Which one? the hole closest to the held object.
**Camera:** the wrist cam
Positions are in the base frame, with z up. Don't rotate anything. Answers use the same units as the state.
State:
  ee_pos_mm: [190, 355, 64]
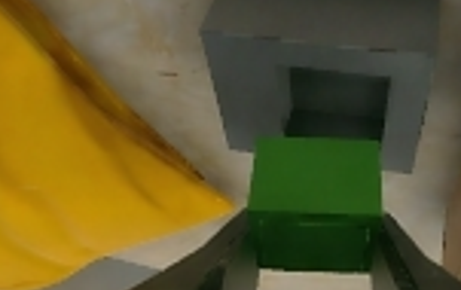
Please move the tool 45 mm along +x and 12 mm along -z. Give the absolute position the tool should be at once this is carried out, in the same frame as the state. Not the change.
[235, 355, 52]
